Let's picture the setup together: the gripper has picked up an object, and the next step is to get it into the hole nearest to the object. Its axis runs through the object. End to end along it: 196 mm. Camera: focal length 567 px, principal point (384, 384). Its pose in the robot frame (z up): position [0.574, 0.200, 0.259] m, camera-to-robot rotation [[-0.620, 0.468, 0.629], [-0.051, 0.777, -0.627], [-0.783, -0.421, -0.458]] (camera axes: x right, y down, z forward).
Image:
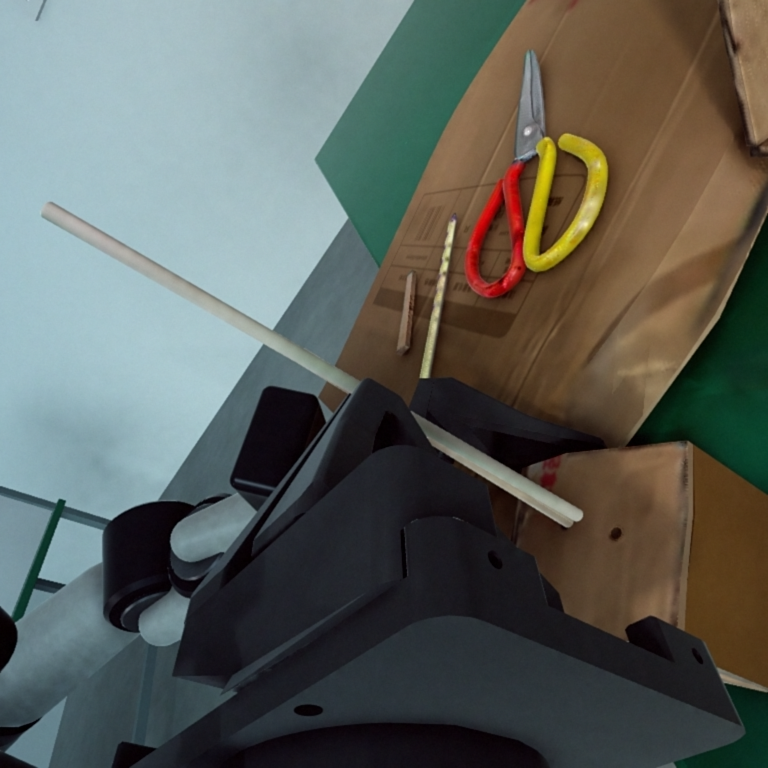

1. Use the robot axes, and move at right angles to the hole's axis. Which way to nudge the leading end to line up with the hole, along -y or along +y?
+y
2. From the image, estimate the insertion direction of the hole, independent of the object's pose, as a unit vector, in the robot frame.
[0.00, 0.00, -1.00]
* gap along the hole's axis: 11 mm
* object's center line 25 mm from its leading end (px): (533, 490)
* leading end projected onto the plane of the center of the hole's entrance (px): (597, 525)
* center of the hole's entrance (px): (616, 533)
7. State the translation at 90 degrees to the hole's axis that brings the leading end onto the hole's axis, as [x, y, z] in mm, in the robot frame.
[-7.1, 5.5, 0.0]
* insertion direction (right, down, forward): [0.78, 0.42, 0.46]
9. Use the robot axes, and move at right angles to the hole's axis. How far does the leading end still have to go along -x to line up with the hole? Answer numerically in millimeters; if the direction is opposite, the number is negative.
7
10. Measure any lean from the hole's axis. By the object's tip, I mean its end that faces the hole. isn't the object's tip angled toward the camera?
yes
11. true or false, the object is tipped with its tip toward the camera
true
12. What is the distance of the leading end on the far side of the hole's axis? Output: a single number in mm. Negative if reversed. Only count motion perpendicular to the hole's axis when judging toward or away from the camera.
9
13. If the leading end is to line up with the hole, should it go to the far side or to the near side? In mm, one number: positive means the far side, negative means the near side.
-9
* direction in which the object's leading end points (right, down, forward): [0.78, 0.47, 0.41]
